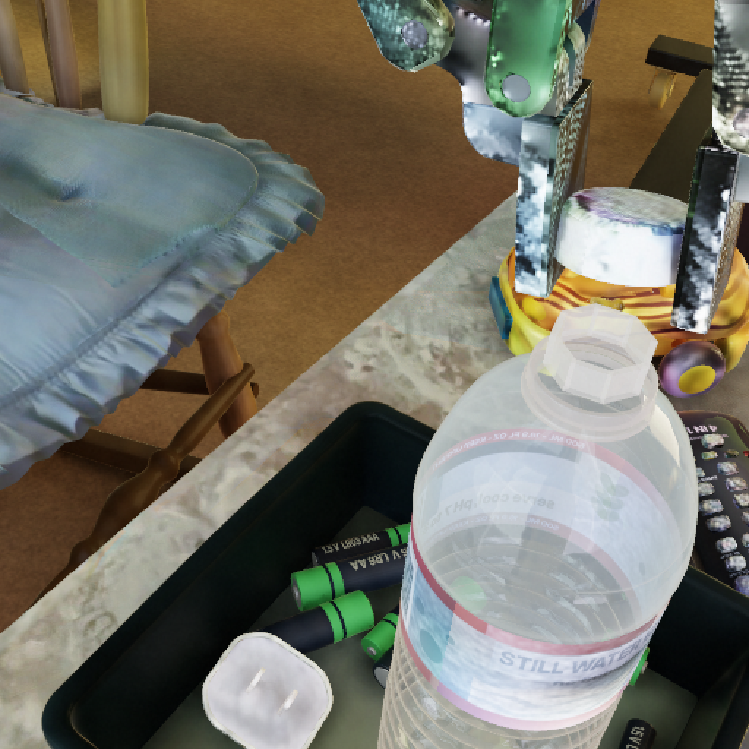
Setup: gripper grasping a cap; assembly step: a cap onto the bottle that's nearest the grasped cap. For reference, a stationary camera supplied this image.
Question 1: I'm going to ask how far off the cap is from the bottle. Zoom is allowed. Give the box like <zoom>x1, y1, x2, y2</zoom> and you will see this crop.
<zoom>469, 150, 749, 430</zoom>
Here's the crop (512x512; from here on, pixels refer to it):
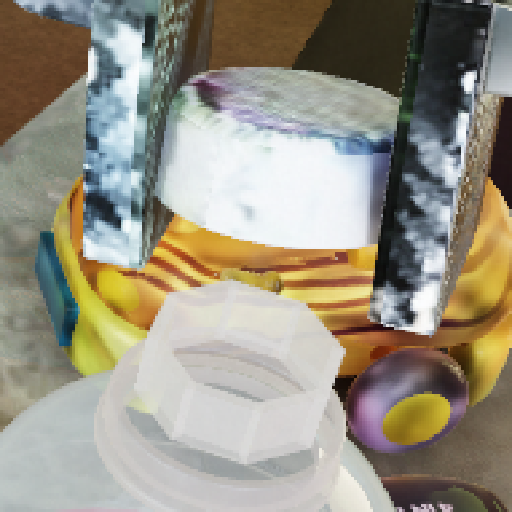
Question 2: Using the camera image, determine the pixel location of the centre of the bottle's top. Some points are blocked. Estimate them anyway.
[246, 343]
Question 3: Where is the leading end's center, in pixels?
[279, 200]
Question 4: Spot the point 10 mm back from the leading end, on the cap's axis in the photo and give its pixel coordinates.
[296, 110]
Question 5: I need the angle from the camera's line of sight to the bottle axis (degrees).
51°
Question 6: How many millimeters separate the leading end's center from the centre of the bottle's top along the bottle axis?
14.3 mm
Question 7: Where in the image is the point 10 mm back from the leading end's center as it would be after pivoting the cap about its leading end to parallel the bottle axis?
[303, 122]
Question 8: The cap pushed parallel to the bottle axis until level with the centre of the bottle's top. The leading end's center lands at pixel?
[248, 303]
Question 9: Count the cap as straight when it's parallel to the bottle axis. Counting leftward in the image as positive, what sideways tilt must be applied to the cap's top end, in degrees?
-6°
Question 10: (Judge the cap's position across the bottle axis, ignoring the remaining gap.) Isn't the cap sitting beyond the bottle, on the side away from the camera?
Yes
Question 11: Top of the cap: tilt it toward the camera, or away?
Toward
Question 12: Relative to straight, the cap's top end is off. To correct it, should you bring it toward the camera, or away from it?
toward
